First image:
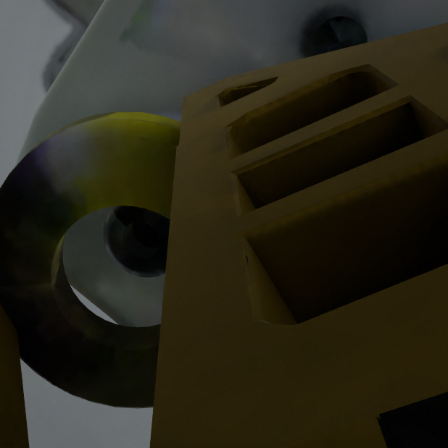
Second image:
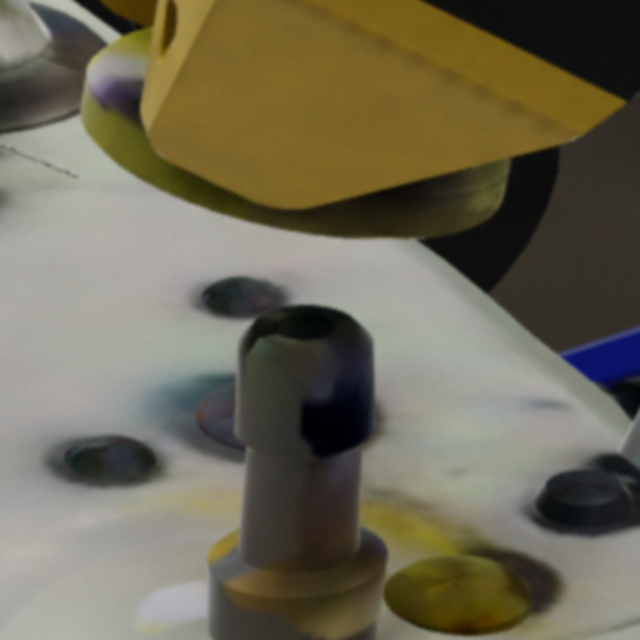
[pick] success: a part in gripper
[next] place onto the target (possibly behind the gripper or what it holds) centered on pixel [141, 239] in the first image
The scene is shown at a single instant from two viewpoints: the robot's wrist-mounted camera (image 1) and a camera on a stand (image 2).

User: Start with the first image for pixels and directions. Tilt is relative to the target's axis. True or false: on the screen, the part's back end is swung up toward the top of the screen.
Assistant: False
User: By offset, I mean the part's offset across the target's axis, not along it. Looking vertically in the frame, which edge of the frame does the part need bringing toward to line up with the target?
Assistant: The bottom edge
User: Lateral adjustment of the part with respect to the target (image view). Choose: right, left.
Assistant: Left
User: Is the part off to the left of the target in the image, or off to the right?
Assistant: It's off to the right.
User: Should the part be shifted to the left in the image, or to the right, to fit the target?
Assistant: It should be shifted to the left.
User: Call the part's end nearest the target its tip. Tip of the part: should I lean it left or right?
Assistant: Right.
